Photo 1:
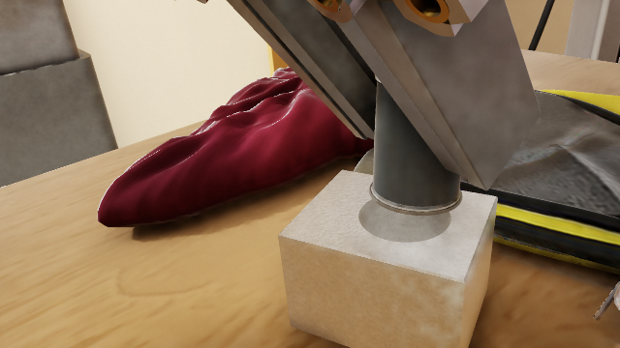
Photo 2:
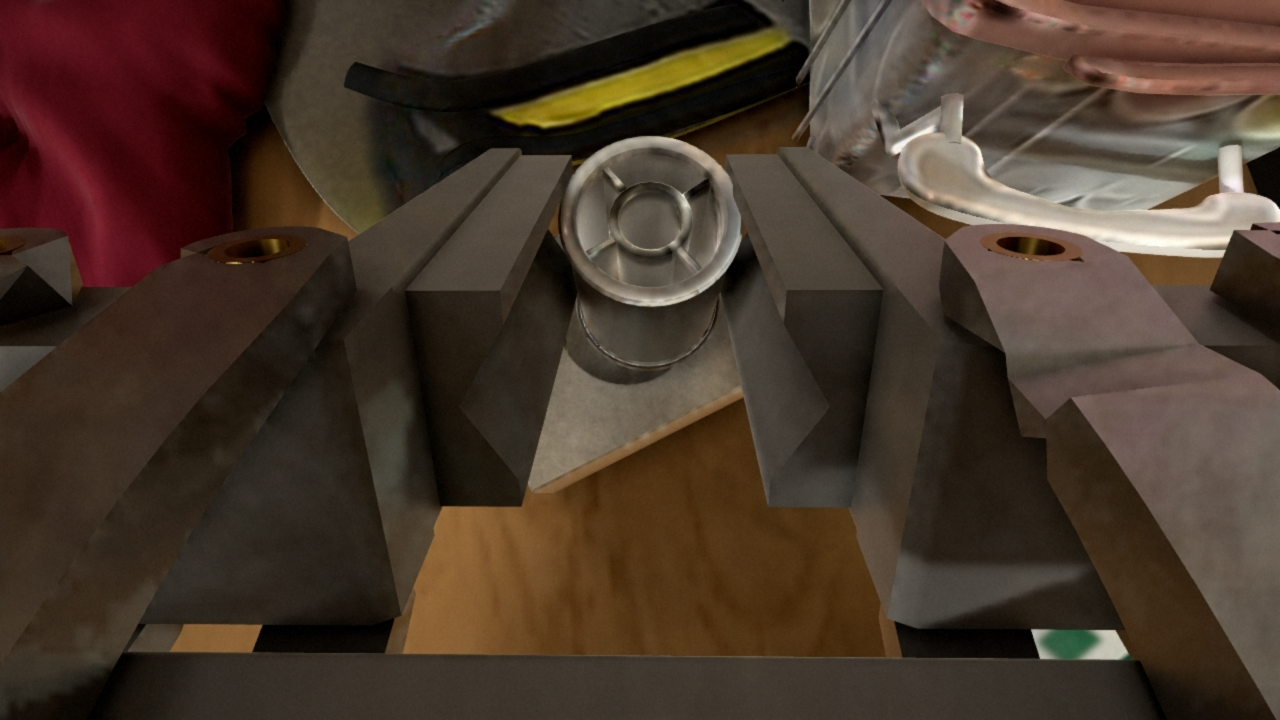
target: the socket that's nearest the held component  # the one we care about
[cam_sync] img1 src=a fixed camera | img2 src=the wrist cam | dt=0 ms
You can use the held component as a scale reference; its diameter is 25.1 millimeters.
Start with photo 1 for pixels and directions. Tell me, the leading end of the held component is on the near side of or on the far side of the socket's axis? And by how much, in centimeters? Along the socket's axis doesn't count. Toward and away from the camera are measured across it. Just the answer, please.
Near side, 0.3 cm
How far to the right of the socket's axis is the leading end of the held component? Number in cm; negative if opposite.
0.3
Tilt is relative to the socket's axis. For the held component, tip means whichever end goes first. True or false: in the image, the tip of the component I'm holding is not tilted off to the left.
False
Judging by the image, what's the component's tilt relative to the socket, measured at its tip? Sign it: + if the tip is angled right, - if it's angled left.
-2.9°
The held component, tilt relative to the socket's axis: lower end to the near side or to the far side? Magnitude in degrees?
Near side, 3.4 deg
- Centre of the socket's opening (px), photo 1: (404, 215)
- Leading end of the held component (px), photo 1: (414, 192)
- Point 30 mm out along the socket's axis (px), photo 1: (405, 118)
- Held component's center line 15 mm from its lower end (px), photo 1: (419, 142)
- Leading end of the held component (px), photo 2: (647, 301)
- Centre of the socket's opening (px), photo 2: (626, 315)
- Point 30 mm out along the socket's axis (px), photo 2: (623, 266)
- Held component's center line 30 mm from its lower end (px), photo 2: (650, 227)
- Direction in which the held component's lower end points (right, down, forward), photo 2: [0.00, 0.26, 0.97]
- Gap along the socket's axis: 0.9 cm
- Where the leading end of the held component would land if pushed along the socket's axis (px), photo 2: (646, 314)
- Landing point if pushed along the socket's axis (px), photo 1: (414, 220)
